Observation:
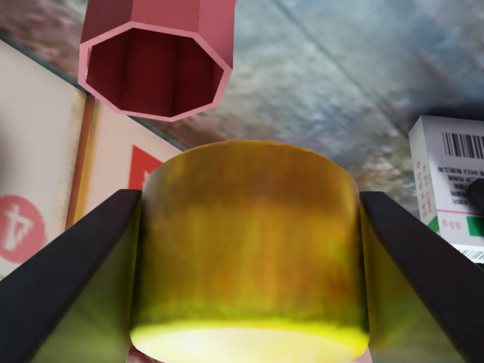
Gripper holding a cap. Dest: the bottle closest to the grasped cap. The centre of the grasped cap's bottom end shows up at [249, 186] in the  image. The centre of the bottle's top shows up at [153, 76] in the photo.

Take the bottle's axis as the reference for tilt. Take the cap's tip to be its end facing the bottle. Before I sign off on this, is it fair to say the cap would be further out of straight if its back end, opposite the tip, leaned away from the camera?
Yes

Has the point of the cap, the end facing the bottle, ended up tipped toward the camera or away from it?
Toward the camera
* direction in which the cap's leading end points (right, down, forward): [0.04, -0.88, 0.48]

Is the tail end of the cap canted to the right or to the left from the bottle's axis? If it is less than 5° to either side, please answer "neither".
neither

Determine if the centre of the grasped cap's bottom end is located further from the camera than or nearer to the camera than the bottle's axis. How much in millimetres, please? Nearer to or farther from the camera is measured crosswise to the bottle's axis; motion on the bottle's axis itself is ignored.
nearer, 1 mm
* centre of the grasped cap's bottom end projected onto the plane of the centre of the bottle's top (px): [251, 77]
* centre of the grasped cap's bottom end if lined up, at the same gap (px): [141, 184]
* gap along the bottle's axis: 22 mm
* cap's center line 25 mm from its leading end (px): [247, 343]
